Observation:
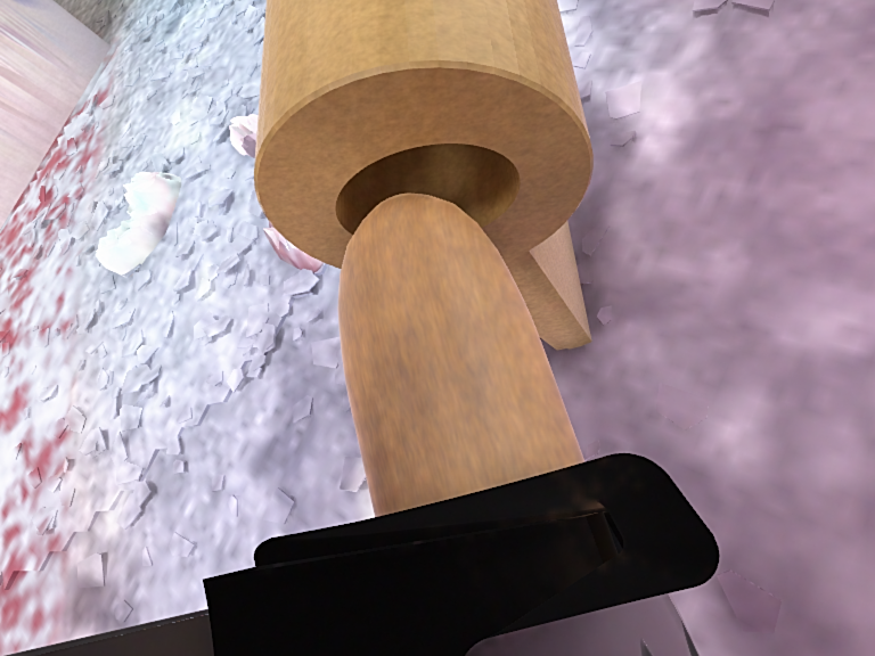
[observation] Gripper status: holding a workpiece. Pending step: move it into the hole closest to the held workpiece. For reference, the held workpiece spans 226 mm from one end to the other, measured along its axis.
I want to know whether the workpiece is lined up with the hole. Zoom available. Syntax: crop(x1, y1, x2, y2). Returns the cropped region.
crop(160, 90, 590, 520)
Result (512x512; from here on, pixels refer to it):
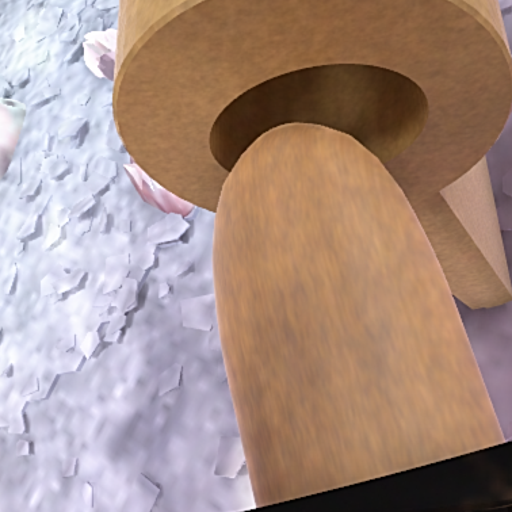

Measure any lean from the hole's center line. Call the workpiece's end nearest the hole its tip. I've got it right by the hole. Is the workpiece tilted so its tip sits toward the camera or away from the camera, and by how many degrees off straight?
Tip toward the camera, 3°

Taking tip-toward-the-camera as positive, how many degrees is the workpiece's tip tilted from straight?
3 degrees

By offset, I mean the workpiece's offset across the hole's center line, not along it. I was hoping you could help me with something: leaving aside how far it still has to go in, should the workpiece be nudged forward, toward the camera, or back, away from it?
back
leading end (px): (280, 136)
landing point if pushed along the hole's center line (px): (280, 130)
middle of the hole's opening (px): (317, 133)
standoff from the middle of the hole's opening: 1 mm

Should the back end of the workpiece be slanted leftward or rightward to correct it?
It should be slanted leftward.

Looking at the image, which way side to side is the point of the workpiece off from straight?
Left
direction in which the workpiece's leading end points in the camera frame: [-0.27, -0.90, 0.34]
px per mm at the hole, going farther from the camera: 4.4
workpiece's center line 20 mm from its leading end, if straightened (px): (287, 270)
